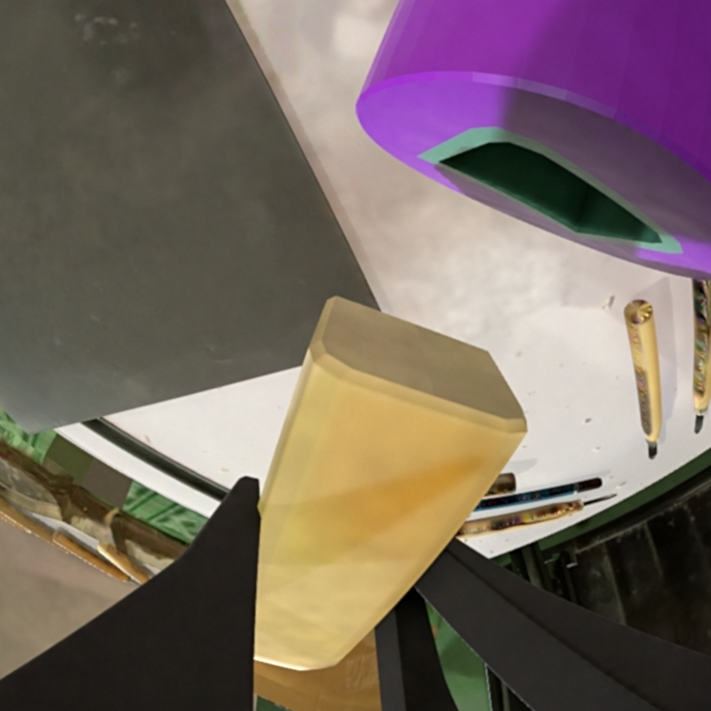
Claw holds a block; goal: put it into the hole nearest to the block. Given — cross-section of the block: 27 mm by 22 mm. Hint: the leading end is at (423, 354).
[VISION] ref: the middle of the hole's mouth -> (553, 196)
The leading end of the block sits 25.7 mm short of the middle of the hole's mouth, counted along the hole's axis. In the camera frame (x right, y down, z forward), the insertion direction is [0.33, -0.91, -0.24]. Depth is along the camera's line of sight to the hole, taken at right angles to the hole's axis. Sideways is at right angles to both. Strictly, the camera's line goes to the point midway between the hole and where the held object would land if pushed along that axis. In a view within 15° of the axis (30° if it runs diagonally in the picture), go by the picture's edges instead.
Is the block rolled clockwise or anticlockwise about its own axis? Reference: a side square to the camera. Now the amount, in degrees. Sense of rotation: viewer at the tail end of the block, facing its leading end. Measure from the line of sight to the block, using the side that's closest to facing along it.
16° clockwise
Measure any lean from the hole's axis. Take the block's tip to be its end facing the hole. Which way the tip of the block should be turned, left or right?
It should be turned to the left.
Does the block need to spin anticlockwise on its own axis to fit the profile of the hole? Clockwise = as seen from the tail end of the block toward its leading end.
No
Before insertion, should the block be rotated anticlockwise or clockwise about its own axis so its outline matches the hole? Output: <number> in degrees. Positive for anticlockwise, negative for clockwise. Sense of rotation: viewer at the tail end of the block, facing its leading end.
-7
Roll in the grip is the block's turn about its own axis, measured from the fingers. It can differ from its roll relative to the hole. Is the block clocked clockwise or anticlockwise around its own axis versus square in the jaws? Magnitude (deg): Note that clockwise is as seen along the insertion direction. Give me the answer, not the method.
9° anticlockwise
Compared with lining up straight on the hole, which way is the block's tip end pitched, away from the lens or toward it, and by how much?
Toward the lens, 7°
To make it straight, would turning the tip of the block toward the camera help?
No
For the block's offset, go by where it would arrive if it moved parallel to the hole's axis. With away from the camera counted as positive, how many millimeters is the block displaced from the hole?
-7 mm
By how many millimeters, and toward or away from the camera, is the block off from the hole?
7 mm toward the camera.
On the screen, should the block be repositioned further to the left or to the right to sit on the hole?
It should be repositioned further to the right.
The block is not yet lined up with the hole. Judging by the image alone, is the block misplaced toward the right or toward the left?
Toward the left
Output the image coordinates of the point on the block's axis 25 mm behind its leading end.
(355, 493)
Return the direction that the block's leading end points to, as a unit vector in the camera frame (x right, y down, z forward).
[0.33, -0.87, -0.37]
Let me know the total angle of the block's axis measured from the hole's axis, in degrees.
8
